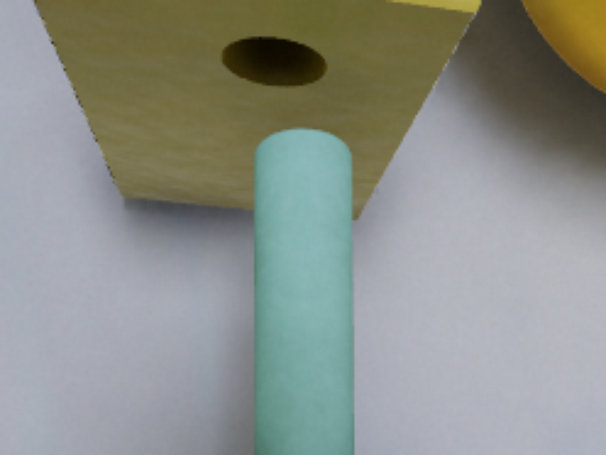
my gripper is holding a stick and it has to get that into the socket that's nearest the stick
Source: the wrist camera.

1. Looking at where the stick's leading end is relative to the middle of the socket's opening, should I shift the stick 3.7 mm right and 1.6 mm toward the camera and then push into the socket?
No. That move goes the wrong way. Tilt the stick's tail end 3° left and 13° away from the camera, pivoting on its leading end. Move the stick 3.7 mm left and 1.6 mm toward the camera. Then slide it straight in.
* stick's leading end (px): (303, 155)
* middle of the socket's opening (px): (274, 63)
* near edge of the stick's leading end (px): (305, 126)
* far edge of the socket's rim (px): (274, 86)
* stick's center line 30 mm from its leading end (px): (304, 419)
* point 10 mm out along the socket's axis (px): (268, 156)
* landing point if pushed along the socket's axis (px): (308, 73)
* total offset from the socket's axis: 4.1 mm
